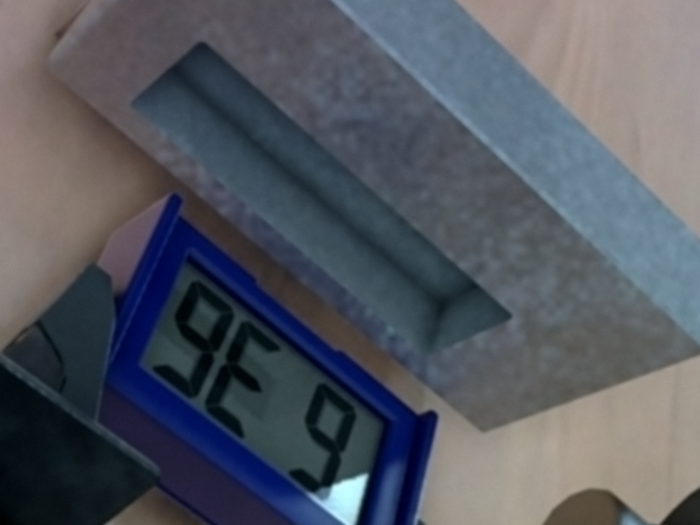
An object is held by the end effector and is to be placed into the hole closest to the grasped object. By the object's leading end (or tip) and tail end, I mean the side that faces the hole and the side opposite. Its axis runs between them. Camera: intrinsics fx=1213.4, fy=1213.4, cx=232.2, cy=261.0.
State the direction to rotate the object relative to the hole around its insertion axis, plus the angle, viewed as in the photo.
counterclockwise, 3°

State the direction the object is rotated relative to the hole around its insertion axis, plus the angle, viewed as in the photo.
clockwise, 3°

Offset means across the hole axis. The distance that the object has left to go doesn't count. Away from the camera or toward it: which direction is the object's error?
Away from the camera.

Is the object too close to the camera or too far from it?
Too far

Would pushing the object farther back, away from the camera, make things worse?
Yes

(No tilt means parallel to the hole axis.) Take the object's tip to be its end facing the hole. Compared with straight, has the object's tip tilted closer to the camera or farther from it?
Farther from the camera.

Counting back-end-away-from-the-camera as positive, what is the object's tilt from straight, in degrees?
-2 degrees

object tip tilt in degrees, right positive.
-3

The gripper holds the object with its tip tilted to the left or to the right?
The tip is tilted to the left.

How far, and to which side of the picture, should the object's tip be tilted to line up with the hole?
3° to the right
